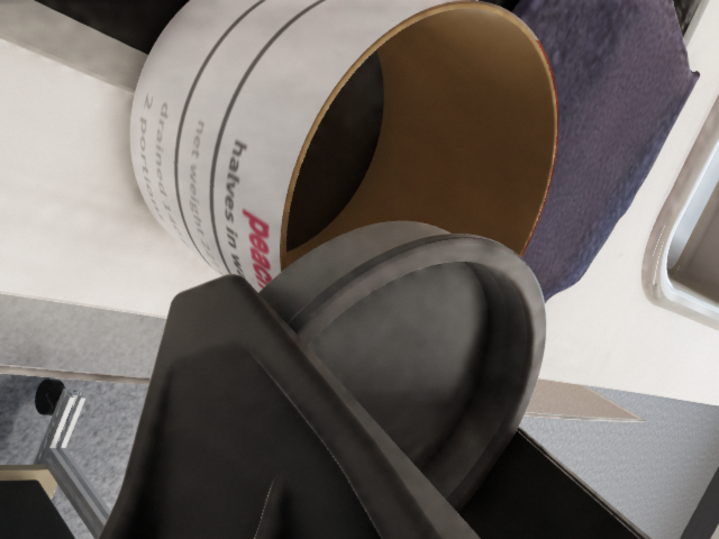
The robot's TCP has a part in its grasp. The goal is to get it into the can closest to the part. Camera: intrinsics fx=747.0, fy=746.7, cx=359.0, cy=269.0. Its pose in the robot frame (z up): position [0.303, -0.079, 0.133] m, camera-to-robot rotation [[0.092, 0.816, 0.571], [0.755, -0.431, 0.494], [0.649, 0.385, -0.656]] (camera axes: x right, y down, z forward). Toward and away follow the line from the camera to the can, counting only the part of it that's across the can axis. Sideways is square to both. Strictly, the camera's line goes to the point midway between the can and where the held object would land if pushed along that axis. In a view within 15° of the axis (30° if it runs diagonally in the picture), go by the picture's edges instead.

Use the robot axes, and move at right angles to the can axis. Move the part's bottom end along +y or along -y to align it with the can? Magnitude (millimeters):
25.5 mm +y
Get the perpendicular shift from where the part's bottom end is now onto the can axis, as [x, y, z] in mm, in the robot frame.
[-22.8, 25.5, 0.0]
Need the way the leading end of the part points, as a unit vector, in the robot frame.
[-0.02, 0.07, -1.00]
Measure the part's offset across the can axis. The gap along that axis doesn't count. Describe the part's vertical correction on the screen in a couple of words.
Move it up
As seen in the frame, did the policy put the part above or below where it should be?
Below
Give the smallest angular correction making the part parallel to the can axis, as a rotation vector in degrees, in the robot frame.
[-4, -1, 0]
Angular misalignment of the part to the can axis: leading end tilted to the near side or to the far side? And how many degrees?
2 degrees to the far side
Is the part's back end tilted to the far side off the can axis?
no
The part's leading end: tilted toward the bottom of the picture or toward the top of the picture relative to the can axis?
up
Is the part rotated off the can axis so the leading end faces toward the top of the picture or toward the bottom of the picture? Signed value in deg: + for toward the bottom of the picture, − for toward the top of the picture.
-4
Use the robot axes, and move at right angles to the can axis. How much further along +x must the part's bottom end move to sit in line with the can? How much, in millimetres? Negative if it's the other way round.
-22.8
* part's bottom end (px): (351, 390)
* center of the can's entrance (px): (437, 201)
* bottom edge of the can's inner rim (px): (341, 360)
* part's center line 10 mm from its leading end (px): (389, 425)
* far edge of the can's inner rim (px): (512, 265)
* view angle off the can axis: 52 degrees
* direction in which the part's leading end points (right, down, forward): [-0.60, -0.43, 0.67]
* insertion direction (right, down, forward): [-0.65, -0.39, 0.66]
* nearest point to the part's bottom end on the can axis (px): (455, 209)
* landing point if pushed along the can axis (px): (334, 377)
